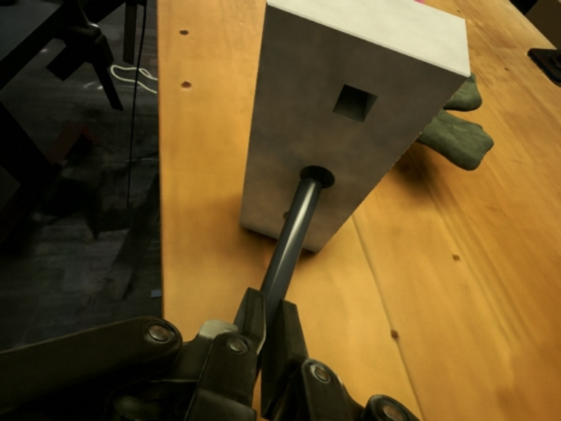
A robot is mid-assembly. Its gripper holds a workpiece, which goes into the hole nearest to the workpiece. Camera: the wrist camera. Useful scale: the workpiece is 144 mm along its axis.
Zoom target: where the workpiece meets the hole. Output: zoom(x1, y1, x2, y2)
zoom(240, 130, 380, 270)
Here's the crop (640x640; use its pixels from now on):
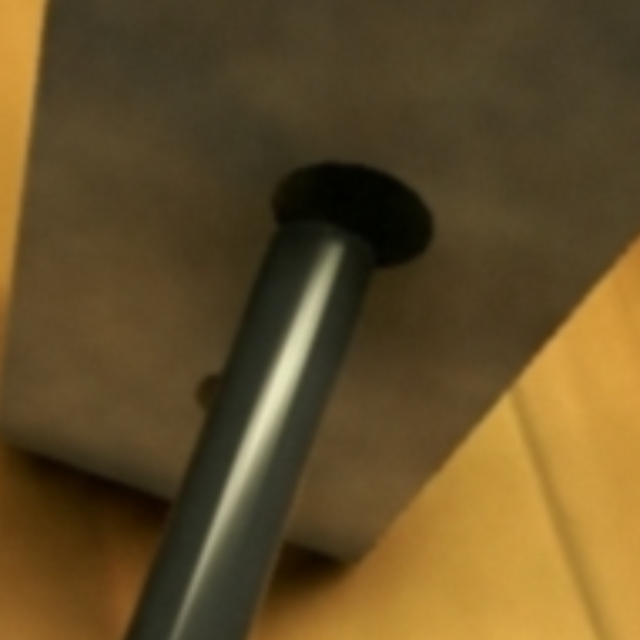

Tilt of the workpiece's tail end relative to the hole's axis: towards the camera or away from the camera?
away

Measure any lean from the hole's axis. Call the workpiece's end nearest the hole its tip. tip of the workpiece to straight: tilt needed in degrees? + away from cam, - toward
+14°

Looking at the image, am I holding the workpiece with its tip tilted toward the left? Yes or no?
No

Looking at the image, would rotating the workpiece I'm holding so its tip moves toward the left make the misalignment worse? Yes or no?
No

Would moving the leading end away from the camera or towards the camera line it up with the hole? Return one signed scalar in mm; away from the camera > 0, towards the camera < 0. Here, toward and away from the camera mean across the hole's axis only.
-1
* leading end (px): (328, 238)
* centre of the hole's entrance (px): (351, 218)
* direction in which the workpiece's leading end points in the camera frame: [0.33, -0.90, 0.28]
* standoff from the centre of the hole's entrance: 3 mm
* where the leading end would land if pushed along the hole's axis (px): (335, 217)
